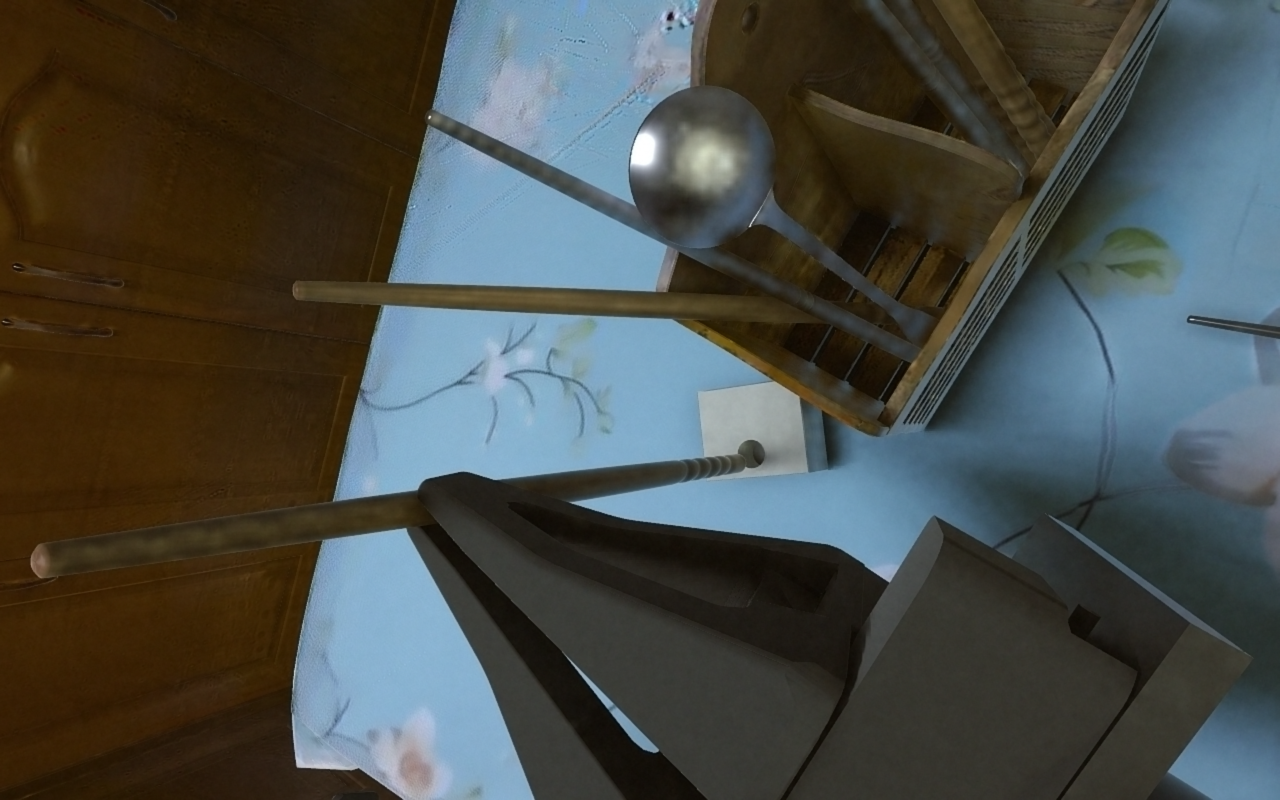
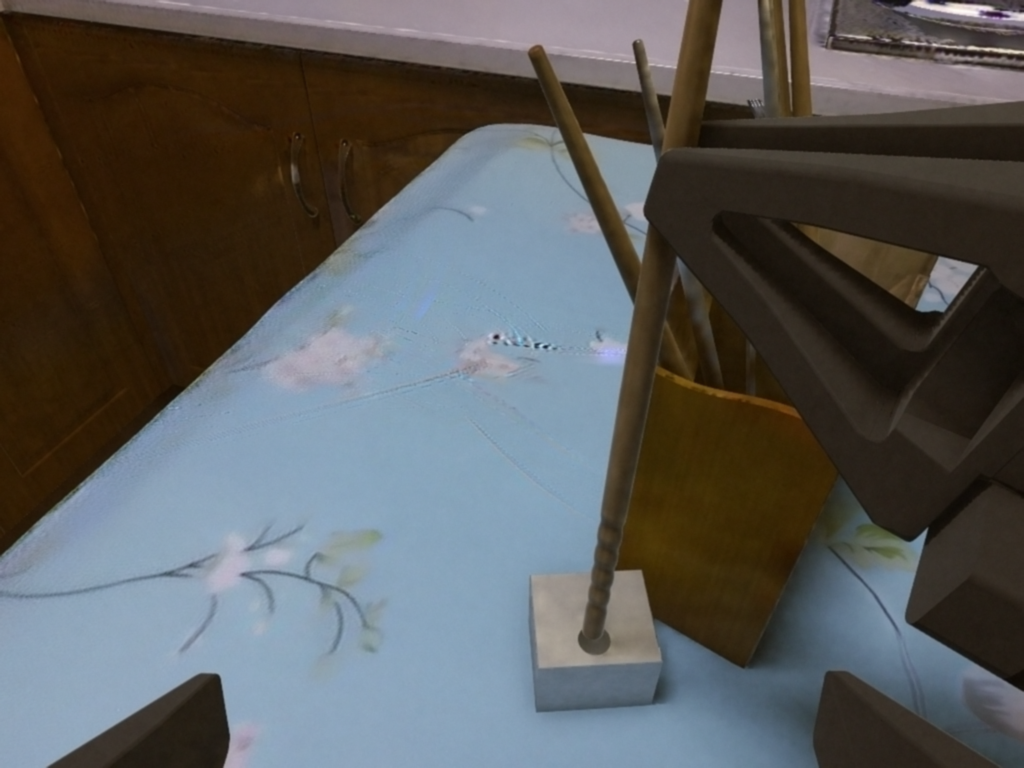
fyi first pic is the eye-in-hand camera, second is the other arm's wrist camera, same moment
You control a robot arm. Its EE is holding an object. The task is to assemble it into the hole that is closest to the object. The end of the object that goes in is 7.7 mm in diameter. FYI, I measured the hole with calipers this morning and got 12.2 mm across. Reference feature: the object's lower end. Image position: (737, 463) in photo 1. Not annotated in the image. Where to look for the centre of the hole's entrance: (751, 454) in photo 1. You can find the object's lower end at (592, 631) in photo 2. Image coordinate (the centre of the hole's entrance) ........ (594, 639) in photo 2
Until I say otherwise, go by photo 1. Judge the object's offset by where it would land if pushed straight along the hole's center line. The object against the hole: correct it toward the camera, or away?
toward the camera

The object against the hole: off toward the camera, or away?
away
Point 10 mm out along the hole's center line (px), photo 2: (596, 625)
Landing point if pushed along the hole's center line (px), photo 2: (590, 648)

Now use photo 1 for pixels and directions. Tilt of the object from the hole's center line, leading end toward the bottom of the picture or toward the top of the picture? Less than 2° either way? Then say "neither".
neither

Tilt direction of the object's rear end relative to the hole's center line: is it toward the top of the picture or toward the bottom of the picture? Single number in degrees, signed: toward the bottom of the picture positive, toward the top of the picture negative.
1
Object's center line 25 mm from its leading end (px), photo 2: (599, 593)

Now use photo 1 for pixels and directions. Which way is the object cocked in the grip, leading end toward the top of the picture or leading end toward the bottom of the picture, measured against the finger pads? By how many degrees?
1° up
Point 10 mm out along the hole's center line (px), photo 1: (743, 454)
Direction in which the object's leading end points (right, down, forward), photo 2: [-0.02, 0.74, 0.67]
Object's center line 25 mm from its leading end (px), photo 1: (717, 466)

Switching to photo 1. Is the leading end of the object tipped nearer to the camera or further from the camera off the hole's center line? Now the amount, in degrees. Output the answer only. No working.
1° further

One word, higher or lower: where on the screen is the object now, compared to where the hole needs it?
lower

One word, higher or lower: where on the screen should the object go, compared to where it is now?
higher
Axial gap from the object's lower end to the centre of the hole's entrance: 12.2 mm
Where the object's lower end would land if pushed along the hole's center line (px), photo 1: (747, 462)
